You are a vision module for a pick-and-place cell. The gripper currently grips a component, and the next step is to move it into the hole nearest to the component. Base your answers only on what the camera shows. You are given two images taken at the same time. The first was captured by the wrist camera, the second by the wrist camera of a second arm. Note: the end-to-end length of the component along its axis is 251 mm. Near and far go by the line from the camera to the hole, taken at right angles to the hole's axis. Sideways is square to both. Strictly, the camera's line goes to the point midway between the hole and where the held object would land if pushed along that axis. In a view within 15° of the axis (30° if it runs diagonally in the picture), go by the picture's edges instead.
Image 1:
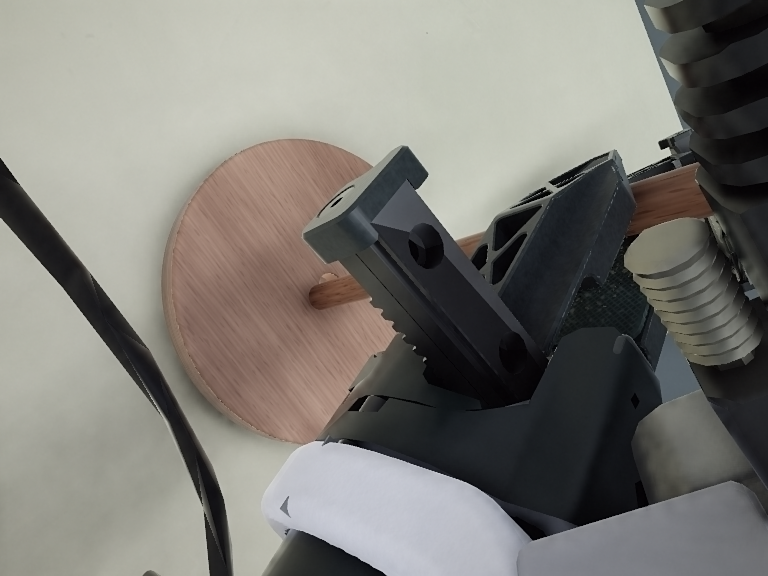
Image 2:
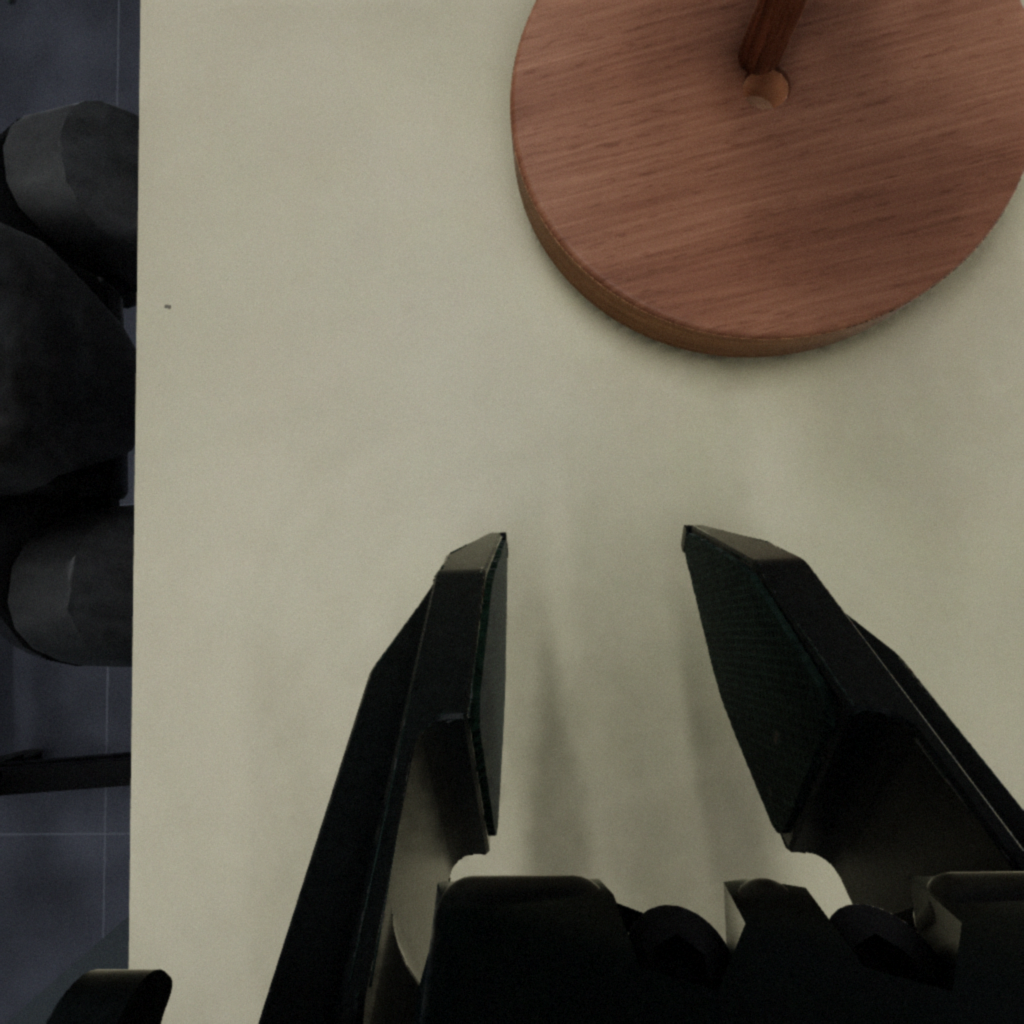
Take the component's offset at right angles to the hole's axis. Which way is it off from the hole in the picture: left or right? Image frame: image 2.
Left

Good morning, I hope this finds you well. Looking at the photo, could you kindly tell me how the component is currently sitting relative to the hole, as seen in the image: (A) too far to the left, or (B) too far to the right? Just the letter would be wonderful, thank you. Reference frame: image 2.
A

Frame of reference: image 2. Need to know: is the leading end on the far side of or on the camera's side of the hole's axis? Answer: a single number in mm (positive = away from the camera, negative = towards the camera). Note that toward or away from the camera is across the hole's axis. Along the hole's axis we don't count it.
7.1

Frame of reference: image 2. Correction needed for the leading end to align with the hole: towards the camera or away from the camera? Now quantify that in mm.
Towards, 7.1 mm

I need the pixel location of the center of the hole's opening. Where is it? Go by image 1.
(331, 286)

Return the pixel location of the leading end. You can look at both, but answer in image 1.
(319, 297)

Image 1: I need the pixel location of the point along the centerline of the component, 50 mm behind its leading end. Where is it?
(383, 279)

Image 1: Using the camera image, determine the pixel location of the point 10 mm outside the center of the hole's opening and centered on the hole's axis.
(342, 282)

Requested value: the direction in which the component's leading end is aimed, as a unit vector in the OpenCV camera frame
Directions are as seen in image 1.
[-0.60, 0.15, 0.79]

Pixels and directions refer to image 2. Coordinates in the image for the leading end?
(758, 57)

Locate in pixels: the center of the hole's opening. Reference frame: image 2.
(766, 86)

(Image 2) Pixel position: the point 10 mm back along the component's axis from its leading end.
(773, 21)

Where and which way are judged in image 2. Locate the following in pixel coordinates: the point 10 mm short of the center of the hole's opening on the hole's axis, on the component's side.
(782, 53)

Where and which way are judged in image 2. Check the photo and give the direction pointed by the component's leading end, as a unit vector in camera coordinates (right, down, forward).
[0.07, 0.10, 0.99]

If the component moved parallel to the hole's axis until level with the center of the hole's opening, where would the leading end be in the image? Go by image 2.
(758, 58)

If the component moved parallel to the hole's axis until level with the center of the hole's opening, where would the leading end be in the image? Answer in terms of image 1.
(319, 297)
